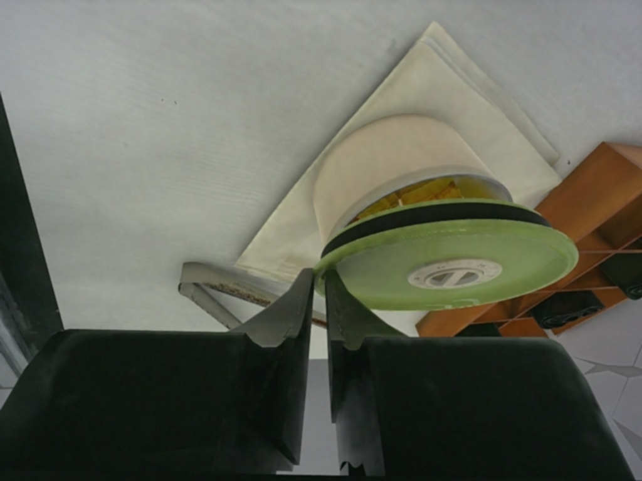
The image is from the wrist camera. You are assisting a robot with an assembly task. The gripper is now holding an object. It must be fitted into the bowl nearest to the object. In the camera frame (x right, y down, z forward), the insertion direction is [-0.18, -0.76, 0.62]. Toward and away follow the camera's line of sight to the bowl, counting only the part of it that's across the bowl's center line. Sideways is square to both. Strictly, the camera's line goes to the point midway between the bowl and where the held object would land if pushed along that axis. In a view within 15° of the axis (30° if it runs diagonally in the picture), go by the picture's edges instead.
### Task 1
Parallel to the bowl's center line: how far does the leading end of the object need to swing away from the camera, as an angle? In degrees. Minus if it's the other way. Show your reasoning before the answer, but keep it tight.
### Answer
If it were straight, the object would be seen about 61° from end-on
It's seen about 68° from end-on
Its rear end leans 68 - 61 = 7° further from the camera, so its leading end points nearer to the camera
So: 7

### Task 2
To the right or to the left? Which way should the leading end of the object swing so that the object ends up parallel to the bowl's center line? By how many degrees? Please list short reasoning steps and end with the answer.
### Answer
Leading end at (424, 255)
10 mm back along its center line: (427, 273)
If it were straight, that would be at (432, 271)
The difference has a component of 5.6 px to the left
At about 2.07 px/mm, that's 5.6 / 2.07 = 2.7 mm
Its rear end leans asin(2.7 / 10) = 16° that way, so its leading end points to the right
So: 16 degrees left

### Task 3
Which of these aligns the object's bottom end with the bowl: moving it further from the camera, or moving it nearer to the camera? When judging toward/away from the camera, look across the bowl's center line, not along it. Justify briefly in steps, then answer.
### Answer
Leading end at (424, 255), bowl at (417, 248)
Gap along the axis ≈ 20.2 mm
Pushed straight in, it lands at (410, 227)
Its miss has a component of 22.2 px nearer to the camera
Scale that way ≈ 0.93 px/mm
Offset = 22.2 / 0.93 = 23.9 mm
So: Further

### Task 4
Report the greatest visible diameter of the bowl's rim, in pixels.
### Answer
191

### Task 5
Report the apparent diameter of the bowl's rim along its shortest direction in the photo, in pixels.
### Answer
98

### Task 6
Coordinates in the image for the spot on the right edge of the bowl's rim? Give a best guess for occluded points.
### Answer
(510, 207)

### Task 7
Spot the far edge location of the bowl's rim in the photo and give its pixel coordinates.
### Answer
(434, 282)

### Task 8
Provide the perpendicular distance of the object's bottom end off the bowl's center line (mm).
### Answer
24.1

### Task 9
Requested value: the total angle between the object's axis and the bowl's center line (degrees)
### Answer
17
